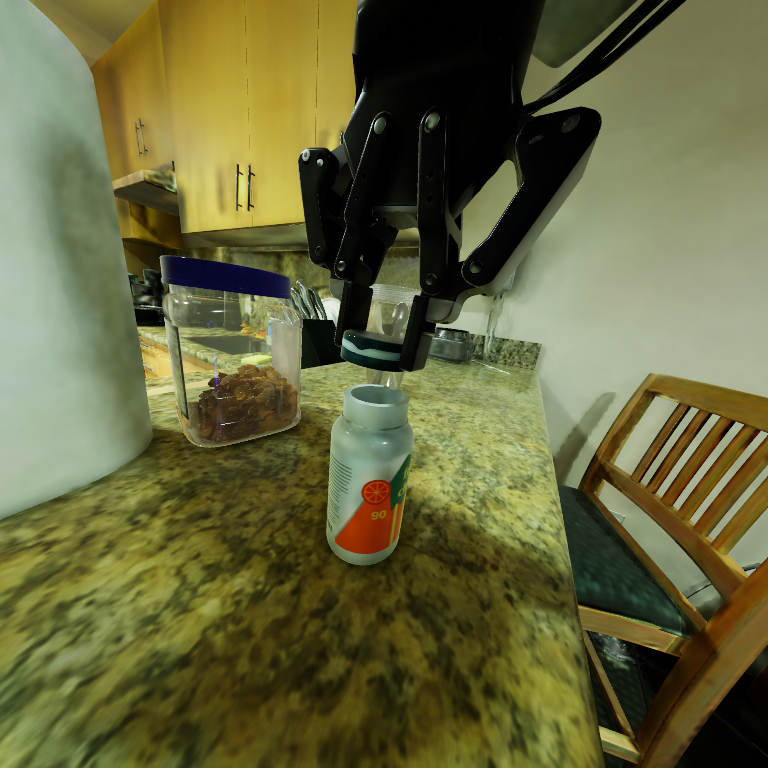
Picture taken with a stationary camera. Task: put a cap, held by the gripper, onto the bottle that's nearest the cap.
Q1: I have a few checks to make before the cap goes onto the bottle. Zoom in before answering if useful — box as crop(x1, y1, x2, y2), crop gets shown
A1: crop(310, 330, 440, 460)
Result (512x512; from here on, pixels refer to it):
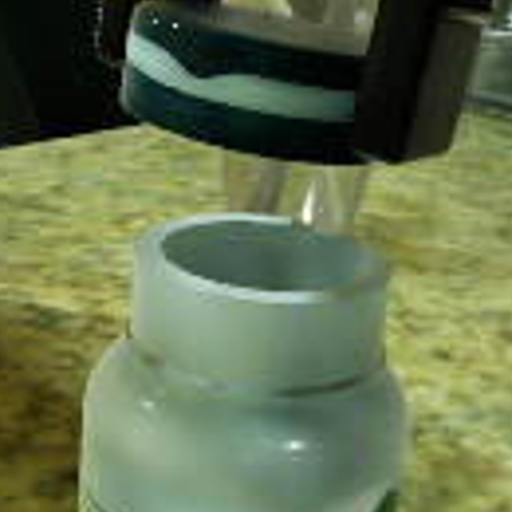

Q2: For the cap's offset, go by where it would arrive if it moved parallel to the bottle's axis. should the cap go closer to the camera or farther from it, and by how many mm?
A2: closer to the camera, 4.8 mm

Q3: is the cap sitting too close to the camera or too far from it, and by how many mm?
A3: too far from the camera, 4.8 mm

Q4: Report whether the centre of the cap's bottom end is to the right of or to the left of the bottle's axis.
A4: Left

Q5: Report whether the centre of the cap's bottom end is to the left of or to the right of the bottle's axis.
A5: Left

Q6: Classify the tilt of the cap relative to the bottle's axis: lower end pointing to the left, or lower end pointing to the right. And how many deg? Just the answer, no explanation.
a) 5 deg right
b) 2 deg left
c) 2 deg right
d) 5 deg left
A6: d

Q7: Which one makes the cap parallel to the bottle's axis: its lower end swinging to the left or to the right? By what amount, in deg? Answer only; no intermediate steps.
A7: 5 deg right
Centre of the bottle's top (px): (265, 251)
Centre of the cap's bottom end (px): (257, 123)
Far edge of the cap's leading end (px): (261, 98)
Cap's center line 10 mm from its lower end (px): (270, 56)
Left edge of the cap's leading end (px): (121, 96)
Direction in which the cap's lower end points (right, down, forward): [-0.20, 0.94, 0.29]
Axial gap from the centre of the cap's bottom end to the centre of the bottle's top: 18.1 mm
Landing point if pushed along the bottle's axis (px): (244, 239)
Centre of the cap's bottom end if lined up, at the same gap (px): (279, 132)
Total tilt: 5 deg
